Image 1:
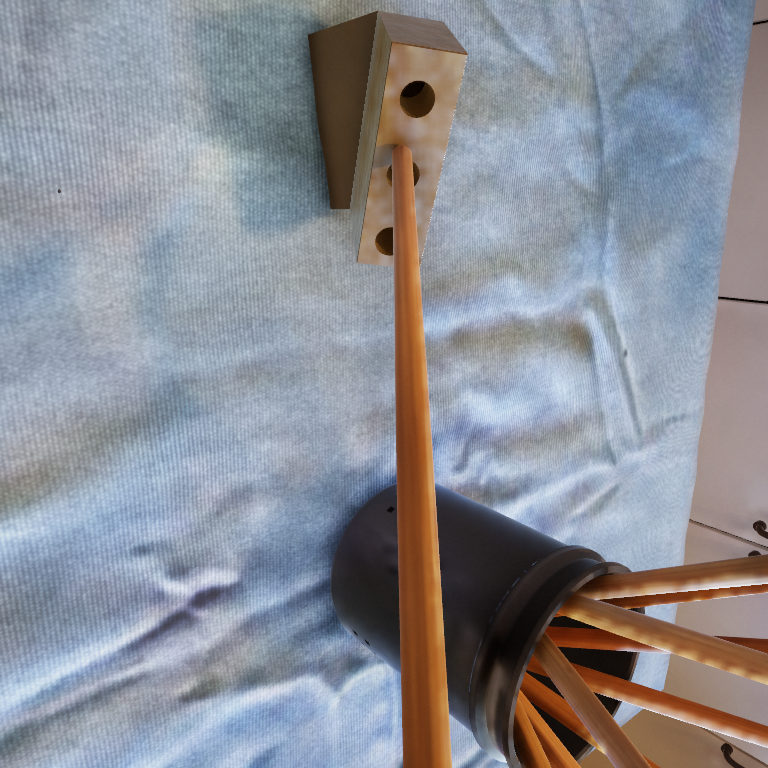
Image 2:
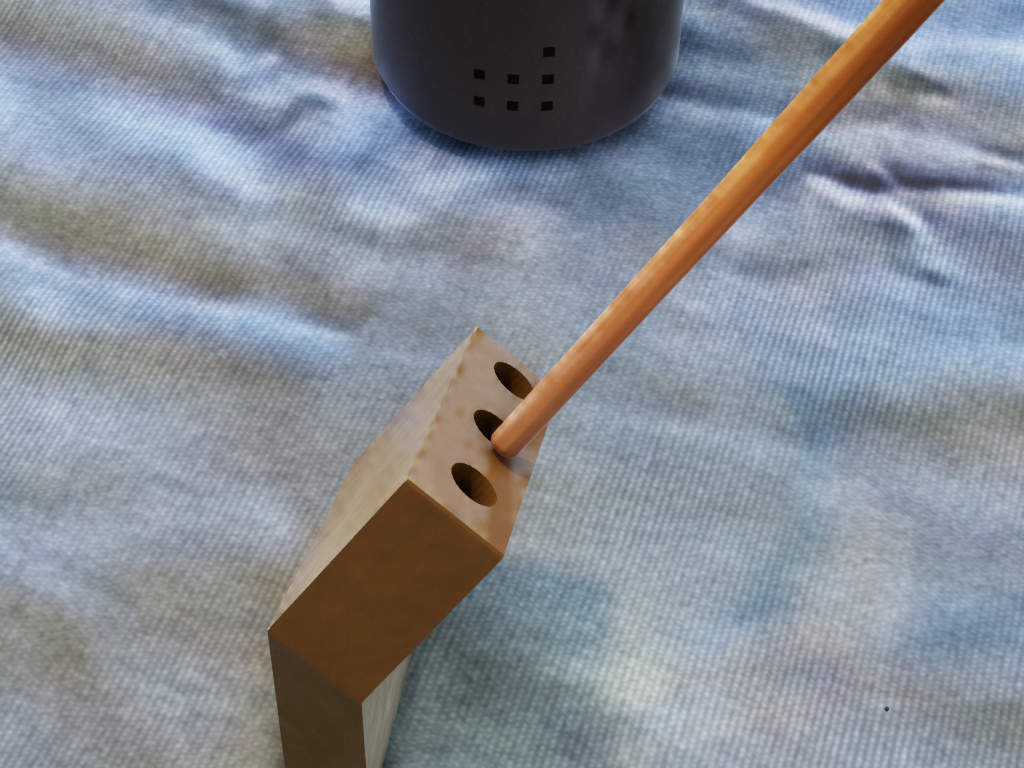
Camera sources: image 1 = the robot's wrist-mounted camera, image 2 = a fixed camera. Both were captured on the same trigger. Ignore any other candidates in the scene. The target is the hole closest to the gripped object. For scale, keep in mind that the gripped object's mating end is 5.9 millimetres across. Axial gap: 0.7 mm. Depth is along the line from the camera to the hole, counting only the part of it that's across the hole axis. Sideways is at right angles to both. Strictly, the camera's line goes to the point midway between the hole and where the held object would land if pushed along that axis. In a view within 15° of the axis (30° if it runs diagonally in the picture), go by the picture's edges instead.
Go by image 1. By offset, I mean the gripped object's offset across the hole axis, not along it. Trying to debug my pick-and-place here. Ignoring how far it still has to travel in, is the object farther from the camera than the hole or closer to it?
Closer
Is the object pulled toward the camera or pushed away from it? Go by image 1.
pulled
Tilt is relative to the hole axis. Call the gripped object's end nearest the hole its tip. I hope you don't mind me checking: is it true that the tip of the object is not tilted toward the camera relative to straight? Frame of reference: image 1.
No
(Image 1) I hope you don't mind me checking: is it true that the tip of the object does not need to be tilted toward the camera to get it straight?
Yes
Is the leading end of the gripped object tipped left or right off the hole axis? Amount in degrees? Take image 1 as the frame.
Right, 9.1°
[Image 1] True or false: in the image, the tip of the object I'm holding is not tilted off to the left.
True
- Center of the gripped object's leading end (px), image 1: x=401, y=151
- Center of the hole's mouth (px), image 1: x=403, y=175
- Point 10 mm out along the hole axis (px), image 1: x=407, y=189
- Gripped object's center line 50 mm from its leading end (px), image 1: x=407, y=280
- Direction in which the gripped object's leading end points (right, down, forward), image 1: [-0.01, -0.82, 0.58]
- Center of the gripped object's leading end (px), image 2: x=499, y=451
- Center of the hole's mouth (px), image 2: x=495, y=430
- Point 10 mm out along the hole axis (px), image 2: x=530, y=392
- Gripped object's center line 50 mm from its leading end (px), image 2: x=695, y=238
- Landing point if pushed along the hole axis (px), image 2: x=496, y=453
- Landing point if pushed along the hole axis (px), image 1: x=401, y=150
